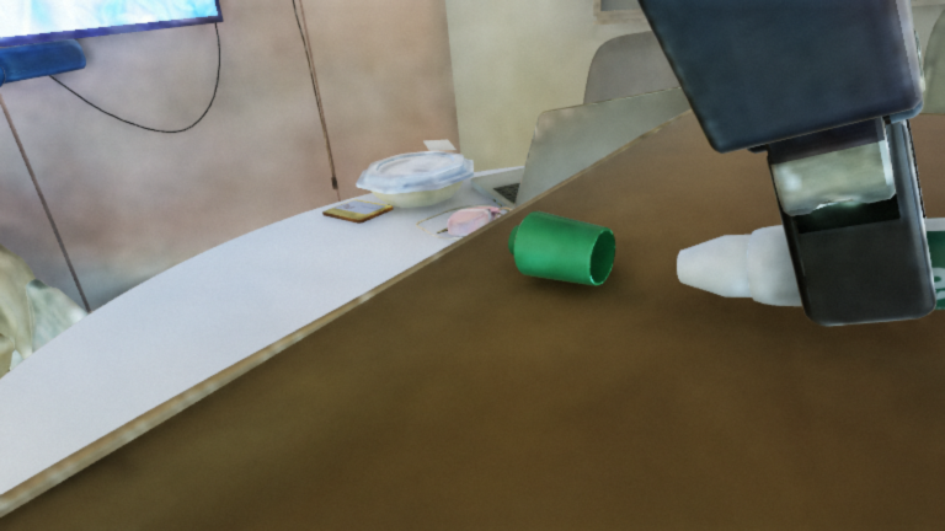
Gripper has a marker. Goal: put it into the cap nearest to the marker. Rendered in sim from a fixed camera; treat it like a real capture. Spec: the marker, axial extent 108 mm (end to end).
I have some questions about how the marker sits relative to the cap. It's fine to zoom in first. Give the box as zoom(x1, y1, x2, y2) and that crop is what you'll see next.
zoom(560, 70, 850, 360)
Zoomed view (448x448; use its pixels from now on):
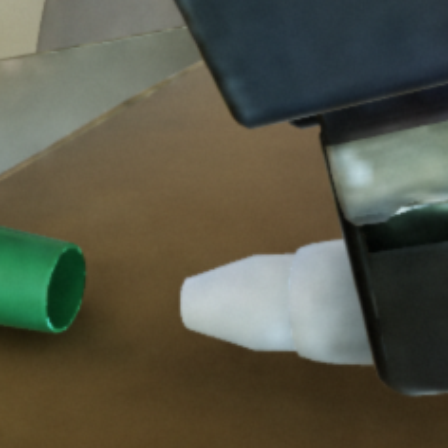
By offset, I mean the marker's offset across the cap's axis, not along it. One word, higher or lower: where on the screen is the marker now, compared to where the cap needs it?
higher
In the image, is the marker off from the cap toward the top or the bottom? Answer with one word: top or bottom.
top
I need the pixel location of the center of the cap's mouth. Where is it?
[66, 288]
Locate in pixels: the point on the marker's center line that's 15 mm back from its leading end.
[290, 302]
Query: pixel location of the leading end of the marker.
[188, 303]
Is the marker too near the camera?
Yes
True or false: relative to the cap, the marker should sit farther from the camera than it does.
True
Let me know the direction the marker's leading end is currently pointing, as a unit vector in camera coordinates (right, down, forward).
[-0.79, 0.01, 0.61]
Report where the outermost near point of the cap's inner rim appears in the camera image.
[48, 285]
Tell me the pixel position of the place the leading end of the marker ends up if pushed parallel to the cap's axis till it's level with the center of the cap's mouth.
[59, 278]
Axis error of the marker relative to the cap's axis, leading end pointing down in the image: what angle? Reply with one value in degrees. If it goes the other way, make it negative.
+11.5
